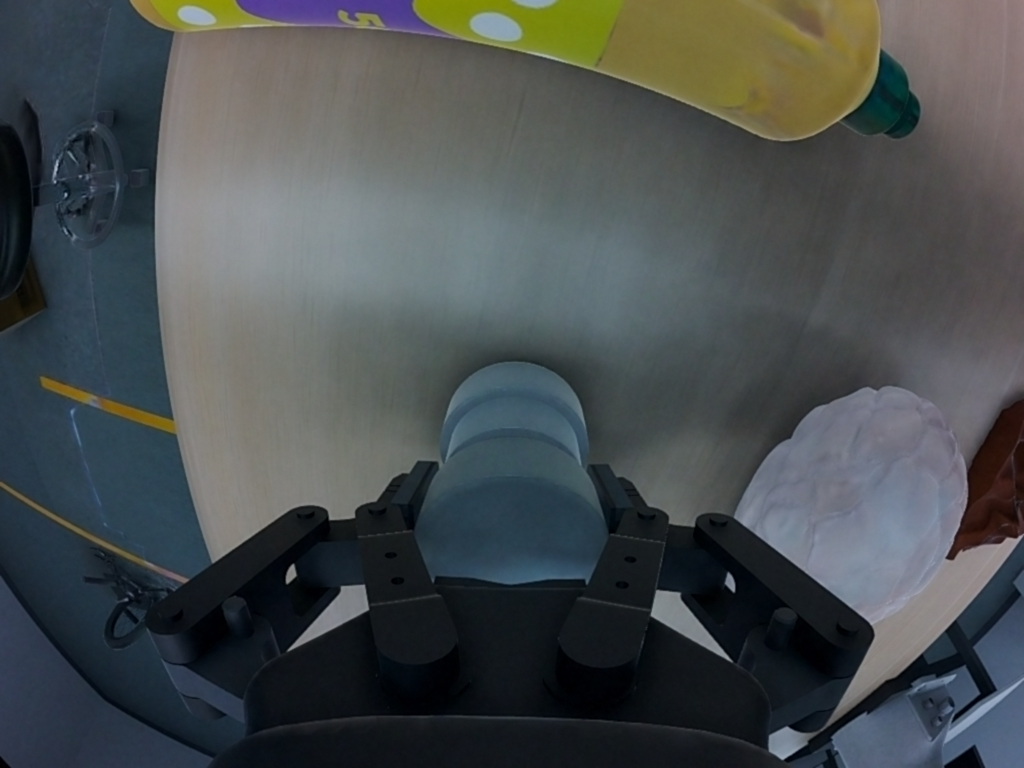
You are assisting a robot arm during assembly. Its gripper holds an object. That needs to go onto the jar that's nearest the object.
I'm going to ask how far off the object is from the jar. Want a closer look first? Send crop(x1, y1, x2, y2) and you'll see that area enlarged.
crop(350, 370, 610, 630)
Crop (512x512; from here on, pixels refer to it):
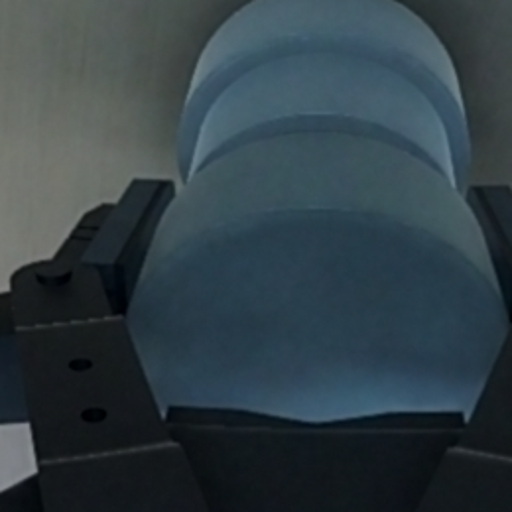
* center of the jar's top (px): (320, 231)
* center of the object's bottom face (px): (318, 288)
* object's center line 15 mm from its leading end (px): (317, 345)
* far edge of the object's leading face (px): (313, 416)
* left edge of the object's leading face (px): (148, 279)
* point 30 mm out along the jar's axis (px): (314, 373)
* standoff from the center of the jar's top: 7 mm
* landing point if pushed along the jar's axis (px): (319, 259)
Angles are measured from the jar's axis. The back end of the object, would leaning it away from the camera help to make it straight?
Yes
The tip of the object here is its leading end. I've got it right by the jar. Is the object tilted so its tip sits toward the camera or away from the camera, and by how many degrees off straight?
Tip away from the camera, 10°
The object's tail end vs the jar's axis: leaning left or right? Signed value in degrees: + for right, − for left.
1
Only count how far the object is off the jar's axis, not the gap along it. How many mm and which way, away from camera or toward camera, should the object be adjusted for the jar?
6 mm toward the camera.
